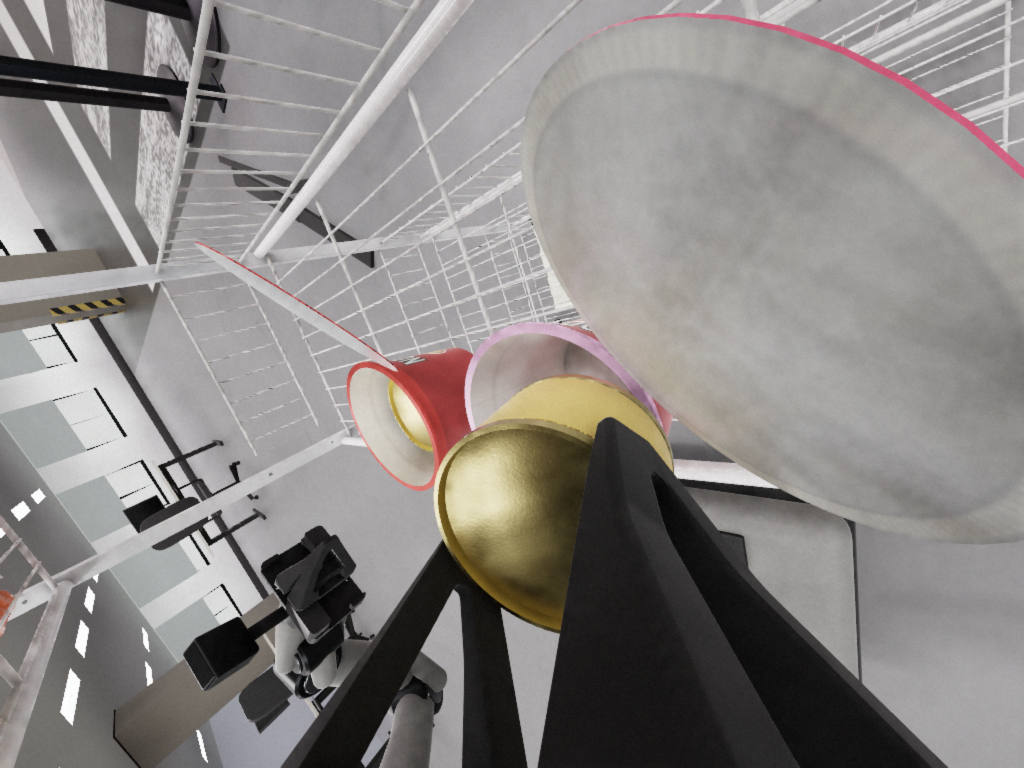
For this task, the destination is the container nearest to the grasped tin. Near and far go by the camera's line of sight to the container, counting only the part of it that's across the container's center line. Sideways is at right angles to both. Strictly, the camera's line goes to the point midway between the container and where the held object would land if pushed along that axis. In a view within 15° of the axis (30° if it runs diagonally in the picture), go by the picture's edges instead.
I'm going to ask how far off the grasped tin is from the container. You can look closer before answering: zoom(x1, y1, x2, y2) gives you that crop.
zoom(330, 208, 890, 768)
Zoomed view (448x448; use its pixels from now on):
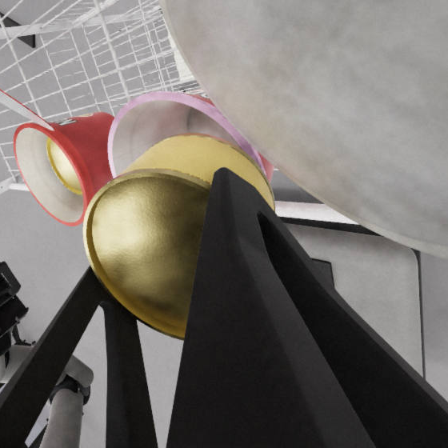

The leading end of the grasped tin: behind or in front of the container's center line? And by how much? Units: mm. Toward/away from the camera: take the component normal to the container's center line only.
in front, 15 mm

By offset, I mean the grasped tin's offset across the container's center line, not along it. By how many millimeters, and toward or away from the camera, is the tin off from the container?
15 mm toward the camera.

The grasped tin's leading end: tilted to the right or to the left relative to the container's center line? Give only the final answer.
left

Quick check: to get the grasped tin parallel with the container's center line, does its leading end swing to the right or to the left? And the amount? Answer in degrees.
right, 7°

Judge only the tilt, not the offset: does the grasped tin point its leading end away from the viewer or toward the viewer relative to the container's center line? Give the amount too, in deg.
away, 14°

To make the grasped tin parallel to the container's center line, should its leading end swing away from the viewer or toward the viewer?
toward
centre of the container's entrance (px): (174, 181)
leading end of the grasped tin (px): (197, 201)
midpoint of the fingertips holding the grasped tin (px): (162, 227)
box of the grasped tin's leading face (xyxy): [133, 133, 275, 261]
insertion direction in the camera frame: [0.60, -0.39, 0.70]
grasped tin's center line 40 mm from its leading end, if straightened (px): (140, 264)
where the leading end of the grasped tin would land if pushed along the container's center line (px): (211, 185)
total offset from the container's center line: 21 mm
